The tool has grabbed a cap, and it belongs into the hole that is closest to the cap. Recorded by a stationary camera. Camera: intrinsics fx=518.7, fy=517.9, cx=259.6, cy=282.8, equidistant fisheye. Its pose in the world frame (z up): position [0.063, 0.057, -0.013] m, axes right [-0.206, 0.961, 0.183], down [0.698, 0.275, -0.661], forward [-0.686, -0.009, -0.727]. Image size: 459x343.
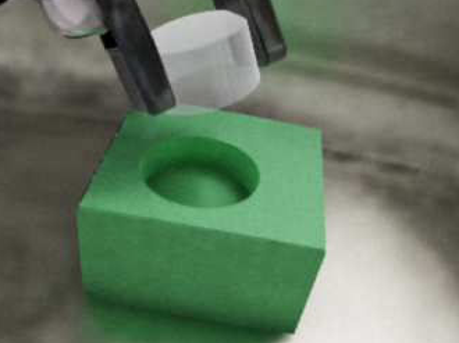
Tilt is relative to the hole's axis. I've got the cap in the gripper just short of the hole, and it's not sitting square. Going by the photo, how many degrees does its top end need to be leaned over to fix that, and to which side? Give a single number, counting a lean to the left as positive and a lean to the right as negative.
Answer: -22°
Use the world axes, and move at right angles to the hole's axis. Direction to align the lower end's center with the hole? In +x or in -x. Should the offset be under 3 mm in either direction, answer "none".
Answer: +x
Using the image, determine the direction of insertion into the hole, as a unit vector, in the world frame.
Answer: [0.00, 0.00, -1.00]
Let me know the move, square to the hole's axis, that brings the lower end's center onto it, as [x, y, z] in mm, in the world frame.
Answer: [12.8, 4.1, 0.0]
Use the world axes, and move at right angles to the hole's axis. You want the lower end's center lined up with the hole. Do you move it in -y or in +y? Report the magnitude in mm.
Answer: +y, 4 mm
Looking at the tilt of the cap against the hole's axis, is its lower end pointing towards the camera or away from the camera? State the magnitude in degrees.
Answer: 0°
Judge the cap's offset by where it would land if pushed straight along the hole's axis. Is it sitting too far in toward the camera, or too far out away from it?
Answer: Too far out away from it
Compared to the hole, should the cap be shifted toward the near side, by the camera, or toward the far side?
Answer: Toward the near side, 13 mm.
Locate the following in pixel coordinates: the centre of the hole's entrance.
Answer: (200, 169)
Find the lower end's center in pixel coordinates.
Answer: (207, 87)
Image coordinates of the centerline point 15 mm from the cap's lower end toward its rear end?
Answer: (193, 39)
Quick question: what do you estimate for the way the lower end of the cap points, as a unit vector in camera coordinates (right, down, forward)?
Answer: [0.20, 0.65, 0.73]
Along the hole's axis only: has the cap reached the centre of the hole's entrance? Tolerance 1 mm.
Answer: no
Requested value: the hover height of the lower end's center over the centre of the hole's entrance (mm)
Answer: 19 mm
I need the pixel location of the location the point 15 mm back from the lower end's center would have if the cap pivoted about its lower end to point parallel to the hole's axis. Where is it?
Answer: (215, 38)
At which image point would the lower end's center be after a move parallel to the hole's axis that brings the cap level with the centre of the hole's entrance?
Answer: (199, 142)
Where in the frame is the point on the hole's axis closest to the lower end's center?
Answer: (208, 111)
